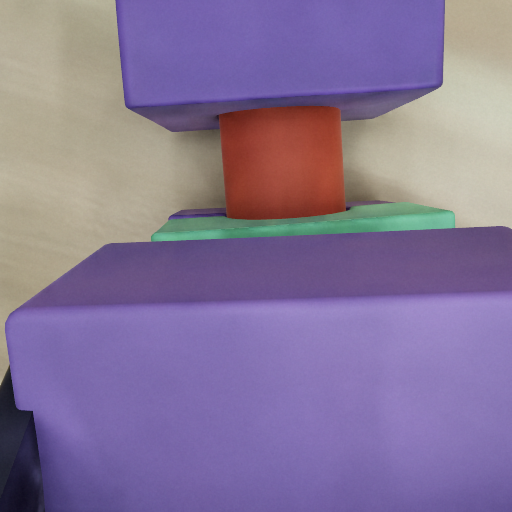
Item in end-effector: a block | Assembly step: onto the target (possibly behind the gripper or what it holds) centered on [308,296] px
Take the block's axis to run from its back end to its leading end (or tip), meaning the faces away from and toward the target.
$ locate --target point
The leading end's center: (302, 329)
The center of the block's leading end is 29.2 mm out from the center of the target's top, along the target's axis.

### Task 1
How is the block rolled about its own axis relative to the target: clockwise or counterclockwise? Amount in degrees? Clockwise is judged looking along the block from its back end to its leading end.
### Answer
clockwise, 1.0°

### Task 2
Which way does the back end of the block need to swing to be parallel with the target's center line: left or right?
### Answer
right

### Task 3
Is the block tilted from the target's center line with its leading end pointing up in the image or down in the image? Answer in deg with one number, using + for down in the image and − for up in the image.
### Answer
-6.3

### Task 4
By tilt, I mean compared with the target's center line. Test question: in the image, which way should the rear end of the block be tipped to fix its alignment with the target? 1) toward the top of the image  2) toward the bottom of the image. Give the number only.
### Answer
1

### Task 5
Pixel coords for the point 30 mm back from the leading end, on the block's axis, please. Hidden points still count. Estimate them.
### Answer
(308, 409)

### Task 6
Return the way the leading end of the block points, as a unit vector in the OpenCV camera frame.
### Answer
[0.05, -0.25, 0.97]

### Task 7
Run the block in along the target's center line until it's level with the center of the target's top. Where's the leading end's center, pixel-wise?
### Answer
(289, 297)

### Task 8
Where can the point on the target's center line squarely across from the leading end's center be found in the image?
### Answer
(327, 329)

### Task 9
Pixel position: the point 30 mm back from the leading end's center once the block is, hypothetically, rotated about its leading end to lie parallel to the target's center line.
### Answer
(326, 388)

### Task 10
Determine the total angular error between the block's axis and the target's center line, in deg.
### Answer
7.8°
